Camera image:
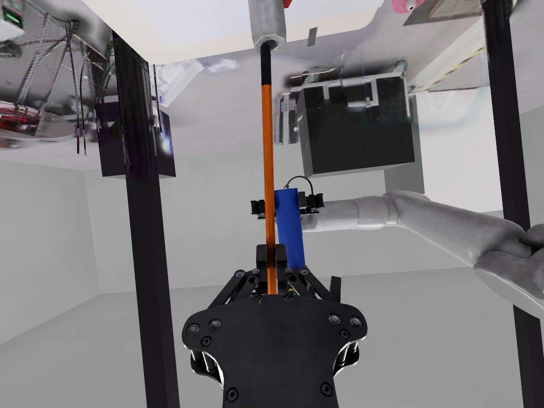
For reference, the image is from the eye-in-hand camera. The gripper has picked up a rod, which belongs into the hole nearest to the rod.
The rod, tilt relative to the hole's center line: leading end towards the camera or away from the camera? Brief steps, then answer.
If it were straight, the rod would be seen about 55° from end-on
It's seen about 62° from end-on
Its rear end leans 62 - 55 = 7° away from the camera, so its leading end points towards the camera
=> Towards
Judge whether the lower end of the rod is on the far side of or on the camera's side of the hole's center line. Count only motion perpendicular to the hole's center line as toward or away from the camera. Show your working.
Leading end at [265, 43], hole at [270, 46]
Gap along the axis ≈ 2.3 mm
Pushed straight in, it lands at [264, 40]
Its miss has a component of 6.5 px towards the camera
Scale that way ≈ 1.01 px/mm
Offset = 6.5 / 1.01 = 6.4 mm
=> Camera's side
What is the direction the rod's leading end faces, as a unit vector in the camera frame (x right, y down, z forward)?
[-0.02, -0.99, -0.14]
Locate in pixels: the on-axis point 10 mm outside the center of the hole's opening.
[271, 60]
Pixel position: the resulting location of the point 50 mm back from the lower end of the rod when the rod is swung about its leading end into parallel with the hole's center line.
[273, 117]
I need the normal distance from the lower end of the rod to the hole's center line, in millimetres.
7.2 mm
